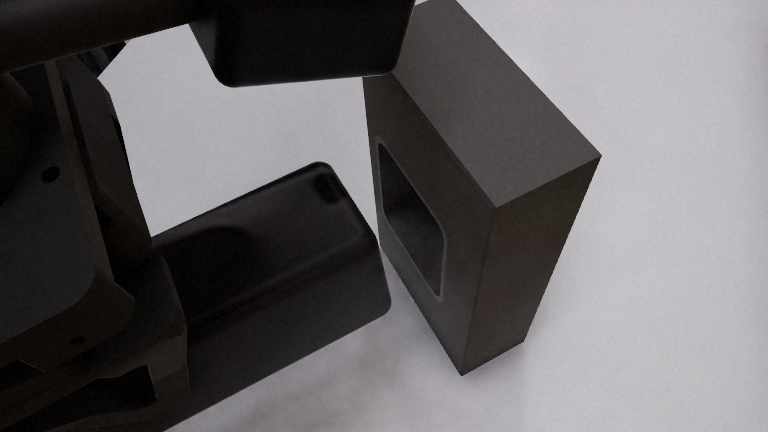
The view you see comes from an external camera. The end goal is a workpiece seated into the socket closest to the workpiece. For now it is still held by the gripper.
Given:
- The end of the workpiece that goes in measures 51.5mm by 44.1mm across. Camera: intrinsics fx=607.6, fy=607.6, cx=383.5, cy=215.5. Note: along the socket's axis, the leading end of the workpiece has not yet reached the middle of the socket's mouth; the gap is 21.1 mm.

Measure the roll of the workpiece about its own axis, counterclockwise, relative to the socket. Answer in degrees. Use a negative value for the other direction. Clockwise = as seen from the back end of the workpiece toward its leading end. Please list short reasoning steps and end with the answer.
Across its leading end, its midline runs from (338, 197) to (388, 276)
Matched to the socket, that would run from (337, 194) to (388, 279)
So it's rolled about 5° counterclockwise
So: 5

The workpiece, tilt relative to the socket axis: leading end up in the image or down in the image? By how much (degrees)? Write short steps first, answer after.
Leading end at (361, 234)
50 mm back along its center line: (233, 299)
If it were straight, that would be at (231, 297)
The difference has a component of 2.2 px down in the image
At about 2.92 px/mm, that's 2.2 / 2.92 = 0.8 mm
Its back end leans asin(0.8 / 50) = 1° that way, so its leading end points up in the image
So: Up, 1°

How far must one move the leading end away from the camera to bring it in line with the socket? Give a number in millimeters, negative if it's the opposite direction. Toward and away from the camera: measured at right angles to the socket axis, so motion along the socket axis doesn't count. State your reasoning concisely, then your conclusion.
Leading end at (361, 234), socket at (409, 222)
Gap along the axis ≈ 21.1 mm
Pushed straight in, it lands at (412, 210)
Its miss has a component of 8.4 px towards the camera
Scale that way ≈ 0.68 px/mm
Offset = 8.4 / 0.68 = 12.4 mm
So: 12.4

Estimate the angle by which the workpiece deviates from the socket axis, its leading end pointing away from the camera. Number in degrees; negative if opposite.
-2

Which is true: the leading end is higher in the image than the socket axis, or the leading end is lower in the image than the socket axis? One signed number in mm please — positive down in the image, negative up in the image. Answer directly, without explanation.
-3.8
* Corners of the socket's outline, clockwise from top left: (377, 136), (444, 232), (439, 301), (383, 215)
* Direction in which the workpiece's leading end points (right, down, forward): [0.88, -0.44, 0.19]
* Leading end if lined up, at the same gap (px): (361, 246)
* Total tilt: 2°
